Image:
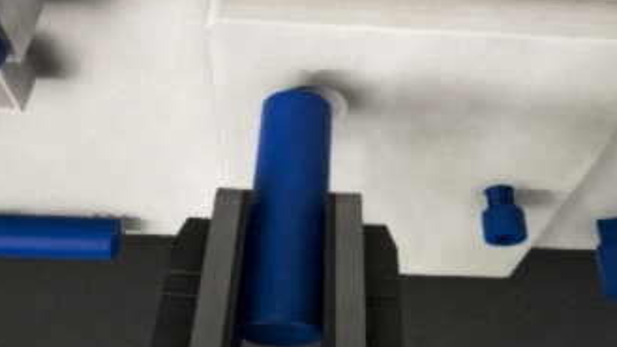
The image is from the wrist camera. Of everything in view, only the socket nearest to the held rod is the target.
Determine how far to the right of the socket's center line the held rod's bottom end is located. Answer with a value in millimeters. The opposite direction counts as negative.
-3

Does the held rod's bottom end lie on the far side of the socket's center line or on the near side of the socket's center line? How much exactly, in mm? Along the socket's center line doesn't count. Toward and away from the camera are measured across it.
Near side, 10 mm

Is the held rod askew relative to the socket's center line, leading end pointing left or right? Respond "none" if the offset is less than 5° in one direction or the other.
none

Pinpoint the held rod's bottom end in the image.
(297, 108)

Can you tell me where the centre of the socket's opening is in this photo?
(312, 105)

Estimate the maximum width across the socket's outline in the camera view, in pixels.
68 px

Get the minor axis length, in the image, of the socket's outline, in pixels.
37 px

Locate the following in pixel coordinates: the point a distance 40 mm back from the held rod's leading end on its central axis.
(283, 284)

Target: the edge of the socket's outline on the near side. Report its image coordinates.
(313, 86)

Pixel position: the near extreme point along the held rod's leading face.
(298, 88)

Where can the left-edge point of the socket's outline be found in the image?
(278, 103)

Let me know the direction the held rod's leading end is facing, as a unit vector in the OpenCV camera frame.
[0.02, -0.78, 0.63]

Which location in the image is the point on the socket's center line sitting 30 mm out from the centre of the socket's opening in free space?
(306, 220)

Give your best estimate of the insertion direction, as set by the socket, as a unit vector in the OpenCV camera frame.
[0.00, -0.78, 0.63]

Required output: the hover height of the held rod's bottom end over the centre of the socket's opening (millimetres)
8 mm

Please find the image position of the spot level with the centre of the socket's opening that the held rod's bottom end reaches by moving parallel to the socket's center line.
(299, 80)

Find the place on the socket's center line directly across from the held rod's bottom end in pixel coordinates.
(311, 131)

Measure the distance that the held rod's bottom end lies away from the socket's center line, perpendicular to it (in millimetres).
11 mm
